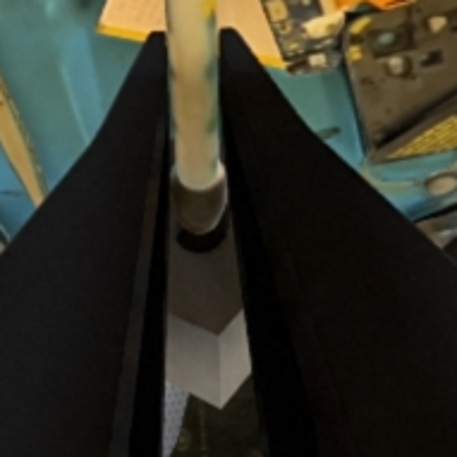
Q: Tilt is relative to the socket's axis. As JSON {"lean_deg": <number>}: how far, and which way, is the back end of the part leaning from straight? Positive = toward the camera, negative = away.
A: {"lean_deg": -4}
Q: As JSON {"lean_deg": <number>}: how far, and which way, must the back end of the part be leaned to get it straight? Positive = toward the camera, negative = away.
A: {"lean_deg": 4}
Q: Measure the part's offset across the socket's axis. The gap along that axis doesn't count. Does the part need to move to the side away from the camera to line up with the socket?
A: Yes
